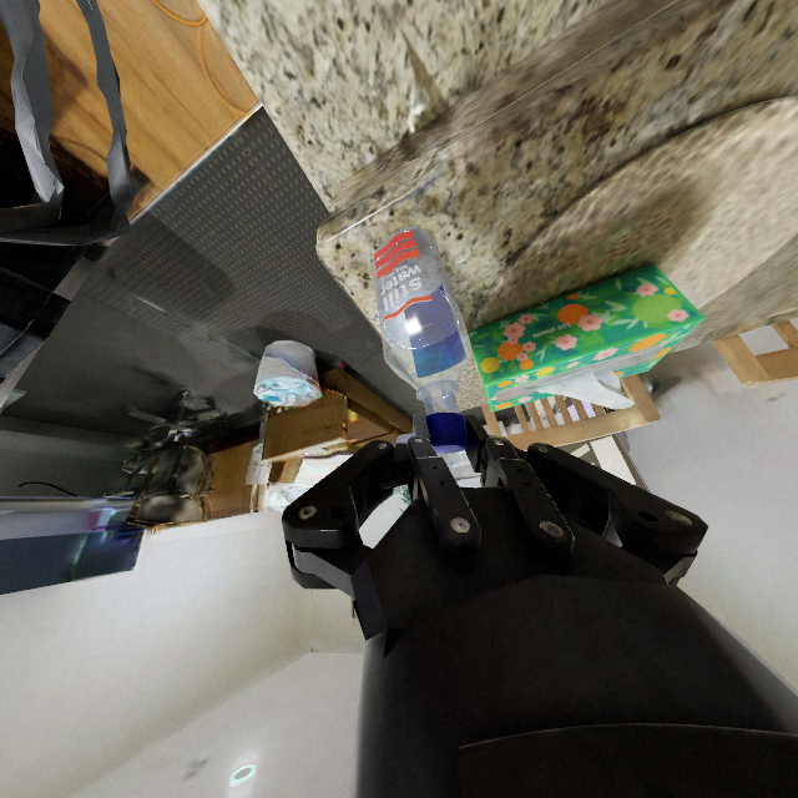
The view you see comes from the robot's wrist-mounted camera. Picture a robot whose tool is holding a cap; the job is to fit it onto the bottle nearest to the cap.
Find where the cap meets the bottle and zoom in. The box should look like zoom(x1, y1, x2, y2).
zoom(380, 360, 510, 490)
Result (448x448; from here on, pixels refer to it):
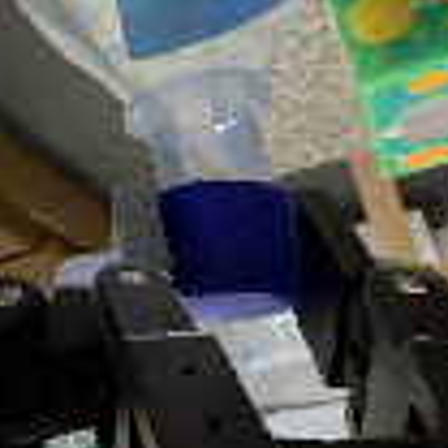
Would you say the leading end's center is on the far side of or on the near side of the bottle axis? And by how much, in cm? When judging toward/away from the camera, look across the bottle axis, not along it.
Unclear from this view: probably between 0.90 cm to the near side and 0.20 cm to the far side. A closer look or another angle would help.
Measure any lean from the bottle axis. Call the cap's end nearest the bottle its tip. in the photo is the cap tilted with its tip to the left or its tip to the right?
right
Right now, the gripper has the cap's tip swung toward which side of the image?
Right
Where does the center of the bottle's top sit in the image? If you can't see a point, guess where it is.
(218, 190)
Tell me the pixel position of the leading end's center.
(218, 206)
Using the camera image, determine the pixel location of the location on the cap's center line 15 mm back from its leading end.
(223, 279)
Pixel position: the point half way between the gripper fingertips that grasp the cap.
(213, 235)
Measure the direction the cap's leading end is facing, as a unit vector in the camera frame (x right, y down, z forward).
[0.02, -0.90, 0.43]
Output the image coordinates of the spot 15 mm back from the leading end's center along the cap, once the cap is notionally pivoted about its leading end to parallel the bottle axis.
(235, 278)
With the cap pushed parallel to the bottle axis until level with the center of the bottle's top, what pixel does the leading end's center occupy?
(213, 185)
